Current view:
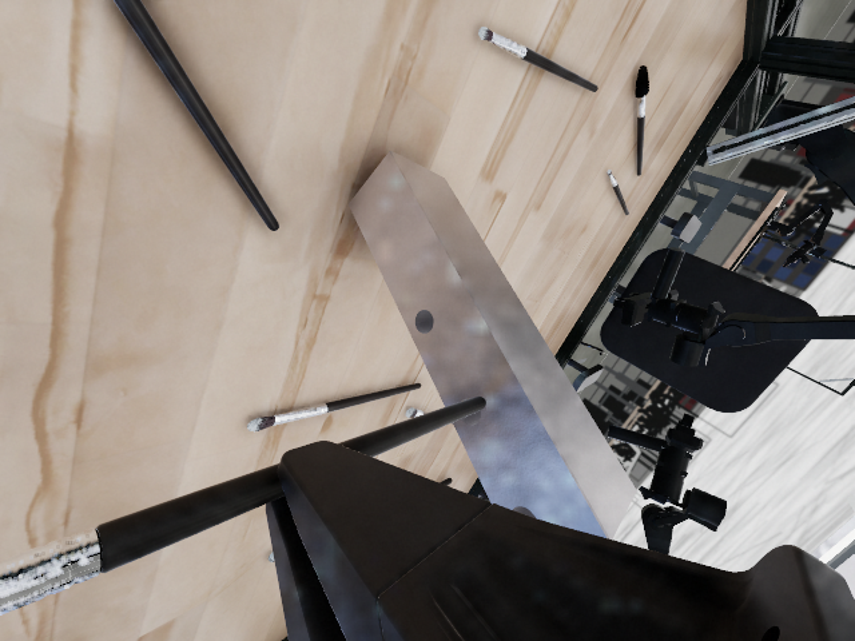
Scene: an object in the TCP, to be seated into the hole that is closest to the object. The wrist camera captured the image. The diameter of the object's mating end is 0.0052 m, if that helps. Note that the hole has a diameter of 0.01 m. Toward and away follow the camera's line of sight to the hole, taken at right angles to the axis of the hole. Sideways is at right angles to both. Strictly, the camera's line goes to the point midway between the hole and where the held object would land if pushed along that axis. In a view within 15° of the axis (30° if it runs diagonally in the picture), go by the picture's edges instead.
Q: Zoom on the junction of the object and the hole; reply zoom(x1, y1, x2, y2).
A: zoom(390, 320, 530, 460)
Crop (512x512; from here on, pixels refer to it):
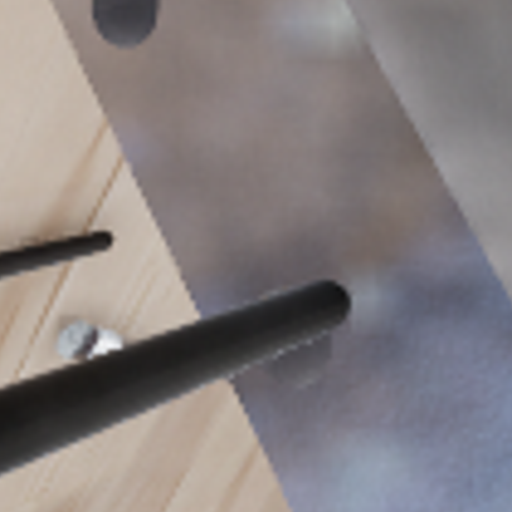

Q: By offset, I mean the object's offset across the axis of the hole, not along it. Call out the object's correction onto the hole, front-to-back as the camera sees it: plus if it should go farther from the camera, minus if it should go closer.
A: +9.3 mm
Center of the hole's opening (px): [288, 337]
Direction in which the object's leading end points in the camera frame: [0.62, -0.02, 0.78]
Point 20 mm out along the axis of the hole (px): [173, 380]
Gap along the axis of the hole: 3.0 mm
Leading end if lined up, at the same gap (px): [272, 343]
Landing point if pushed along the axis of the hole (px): [353, 294]
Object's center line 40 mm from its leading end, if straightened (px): [70, 393]
